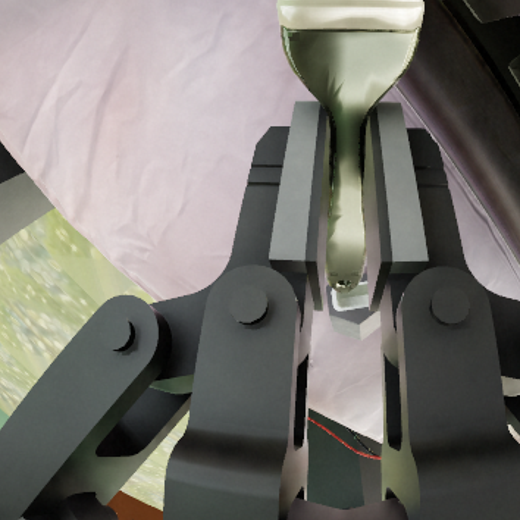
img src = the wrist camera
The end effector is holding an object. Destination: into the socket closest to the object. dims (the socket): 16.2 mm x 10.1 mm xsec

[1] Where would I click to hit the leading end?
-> (343, 286)
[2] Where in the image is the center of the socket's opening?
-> (354, 295)
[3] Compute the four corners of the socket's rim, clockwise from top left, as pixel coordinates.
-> (335, 288), (370, 283), (374, 303), (337, 308)
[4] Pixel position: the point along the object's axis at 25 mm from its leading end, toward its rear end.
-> (344, 257)
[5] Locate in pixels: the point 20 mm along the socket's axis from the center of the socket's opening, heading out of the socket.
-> (352, 274)
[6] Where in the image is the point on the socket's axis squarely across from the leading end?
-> (352, 279)
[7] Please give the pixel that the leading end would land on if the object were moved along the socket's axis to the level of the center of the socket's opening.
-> (346, 302)
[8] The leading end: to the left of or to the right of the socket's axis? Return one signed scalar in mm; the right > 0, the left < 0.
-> -4.1
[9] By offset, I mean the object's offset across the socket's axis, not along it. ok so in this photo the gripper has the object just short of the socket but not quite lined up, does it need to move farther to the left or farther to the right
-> farther to the right
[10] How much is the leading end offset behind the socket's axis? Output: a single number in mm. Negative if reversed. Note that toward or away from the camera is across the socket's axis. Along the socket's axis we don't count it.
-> -2.8
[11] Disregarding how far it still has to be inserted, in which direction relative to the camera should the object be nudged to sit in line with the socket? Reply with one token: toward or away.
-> away
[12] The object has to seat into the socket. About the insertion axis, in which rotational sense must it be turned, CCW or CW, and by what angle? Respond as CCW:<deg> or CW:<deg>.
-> CCW:7
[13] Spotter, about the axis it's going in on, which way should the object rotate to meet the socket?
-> Counterclockwise
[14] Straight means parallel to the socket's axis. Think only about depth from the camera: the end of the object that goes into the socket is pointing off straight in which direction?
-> Away from the camera
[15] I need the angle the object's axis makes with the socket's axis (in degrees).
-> 6
